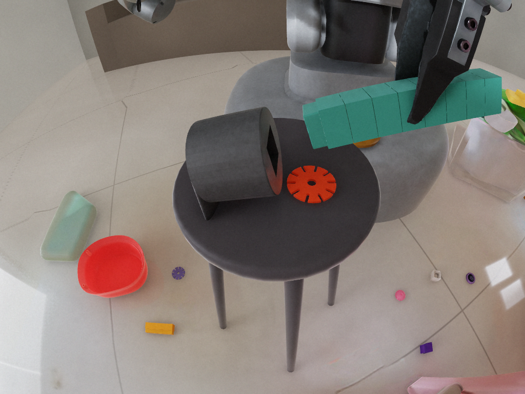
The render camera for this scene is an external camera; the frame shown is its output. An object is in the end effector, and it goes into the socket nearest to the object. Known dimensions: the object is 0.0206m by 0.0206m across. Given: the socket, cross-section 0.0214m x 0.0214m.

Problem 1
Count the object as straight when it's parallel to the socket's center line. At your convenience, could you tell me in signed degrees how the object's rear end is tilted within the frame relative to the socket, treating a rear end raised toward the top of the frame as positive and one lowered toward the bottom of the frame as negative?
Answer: +7°
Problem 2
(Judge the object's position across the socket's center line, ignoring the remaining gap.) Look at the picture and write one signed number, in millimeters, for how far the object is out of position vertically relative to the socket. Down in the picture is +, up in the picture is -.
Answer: -10.3 mm
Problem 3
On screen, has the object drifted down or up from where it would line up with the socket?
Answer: Up
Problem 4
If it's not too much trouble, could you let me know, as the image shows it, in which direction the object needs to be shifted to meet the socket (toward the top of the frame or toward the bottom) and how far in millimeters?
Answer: Toward the bottom of the frame, 10.3 mm
